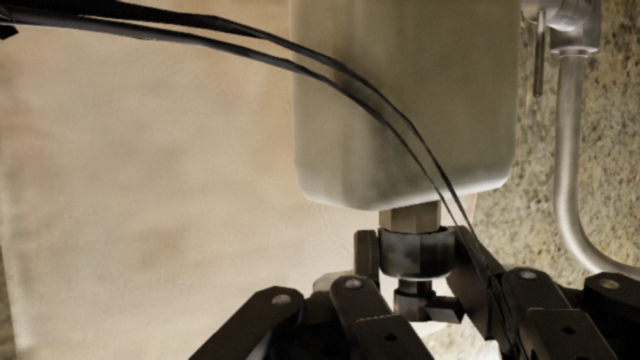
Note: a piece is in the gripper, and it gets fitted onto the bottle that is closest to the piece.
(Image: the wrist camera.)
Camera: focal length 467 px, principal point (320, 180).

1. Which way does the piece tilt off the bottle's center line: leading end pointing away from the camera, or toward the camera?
away

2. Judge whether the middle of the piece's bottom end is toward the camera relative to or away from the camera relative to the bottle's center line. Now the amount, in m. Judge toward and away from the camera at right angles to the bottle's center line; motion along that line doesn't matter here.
away, 0.005 m

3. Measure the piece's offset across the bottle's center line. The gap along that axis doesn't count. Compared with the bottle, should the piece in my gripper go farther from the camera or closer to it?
It should go closer to the camera.

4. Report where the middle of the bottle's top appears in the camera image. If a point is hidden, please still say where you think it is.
(409, 225)

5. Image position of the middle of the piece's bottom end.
(415, 227)

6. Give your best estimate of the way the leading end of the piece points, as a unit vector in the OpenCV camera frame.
[0.00, -1.00, -0.08]

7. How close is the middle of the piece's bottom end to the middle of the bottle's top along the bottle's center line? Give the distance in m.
0.002 m

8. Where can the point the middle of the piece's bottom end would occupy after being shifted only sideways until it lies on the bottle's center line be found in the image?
(409, 231)

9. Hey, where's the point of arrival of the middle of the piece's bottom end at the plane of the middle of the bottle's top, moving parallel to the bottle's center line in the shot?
(415, 221)

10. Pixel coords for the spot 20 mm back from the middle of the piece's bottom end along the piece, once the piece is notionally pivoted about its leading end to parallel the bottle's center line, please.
(414, 283)

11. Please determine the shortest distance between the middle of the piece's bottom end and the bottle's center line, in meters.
0.006 m

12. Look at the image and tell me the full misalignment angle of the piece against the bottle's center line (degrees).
5.1°
